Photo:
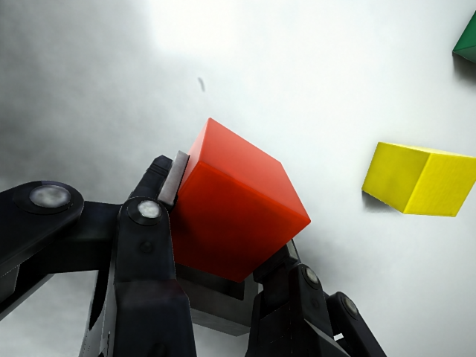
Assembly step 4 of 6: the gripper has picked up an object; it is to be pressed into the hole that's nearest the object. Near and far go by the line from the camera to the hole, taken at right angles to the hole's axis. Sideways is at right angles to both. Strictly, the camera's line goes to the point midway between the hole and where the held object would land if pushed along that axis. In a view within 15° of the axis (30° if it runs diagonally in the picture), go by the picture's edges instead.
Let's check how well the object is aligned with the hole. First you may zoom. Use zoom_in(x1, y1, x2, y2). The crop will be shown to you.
zoom_in(60, 110, 300, 350)
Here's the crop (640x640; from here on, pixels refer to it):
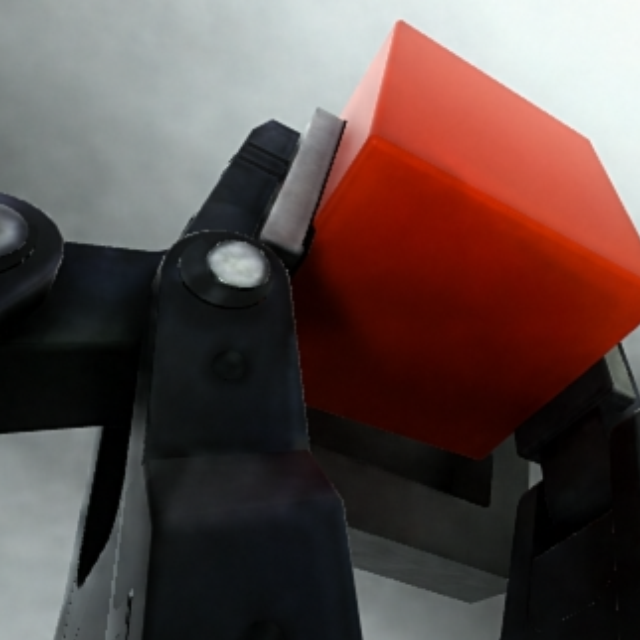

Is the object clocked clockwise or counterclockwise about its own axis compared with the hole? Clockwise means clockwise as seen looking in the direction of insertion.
Counterclockwise

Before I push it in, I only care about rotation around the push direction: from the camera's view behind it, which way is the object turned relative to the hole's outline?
Counterclockwise

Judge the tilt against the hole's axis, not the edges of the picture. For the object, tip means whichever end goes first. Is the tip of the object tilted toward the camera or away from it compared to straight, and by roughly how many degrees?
Toward the camera, 9.7°

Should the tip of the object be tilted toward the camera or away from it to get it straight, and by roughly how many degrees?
Away from the camera, 9.7°

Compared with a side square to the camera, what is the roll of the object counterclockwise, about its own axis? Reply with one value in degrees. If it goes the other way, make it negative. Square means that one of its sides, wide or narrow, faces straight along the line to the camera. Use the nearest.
23.2
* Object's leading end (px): [375, 315]
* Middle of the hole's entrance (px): [404, 349]
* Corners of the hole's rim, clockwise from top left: [336, 221], [505, 305], [489, 509], [244, 418]
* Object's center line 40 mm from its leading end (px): [486, 177]
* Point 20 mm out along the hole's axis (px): [450, 304]
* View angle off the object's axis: 47.5°
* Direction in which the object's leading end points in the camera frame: [-0.56, 0.71, 0.42]
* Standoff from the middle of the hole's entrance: 7.4 mm
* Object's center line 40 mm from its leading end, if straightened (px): [479, 197]
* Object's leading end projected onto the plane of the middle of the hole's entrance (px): [360, 331]
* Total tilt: 10.0°
